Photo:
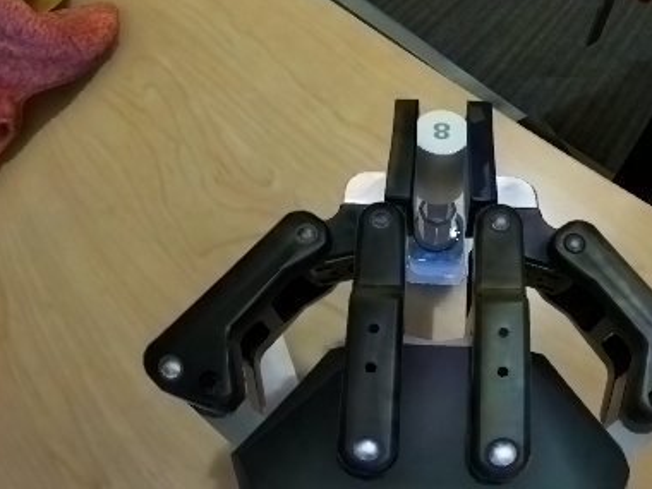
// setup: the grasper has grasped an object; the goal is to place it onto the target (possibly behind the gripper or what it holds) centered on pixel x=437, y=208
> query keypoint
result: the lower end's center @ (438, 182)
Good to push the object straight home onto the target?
Not yet. Tilt the object's tail end 10° closer to the camera, pivoting on its lower end. Shift the object 2.7 mm closer to the camera. Then slide it straight on.

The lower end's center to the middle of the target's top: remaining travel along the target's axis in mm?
17.4 mm

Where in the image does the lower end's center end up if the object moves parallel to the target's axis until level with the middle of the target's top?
(437, 201)
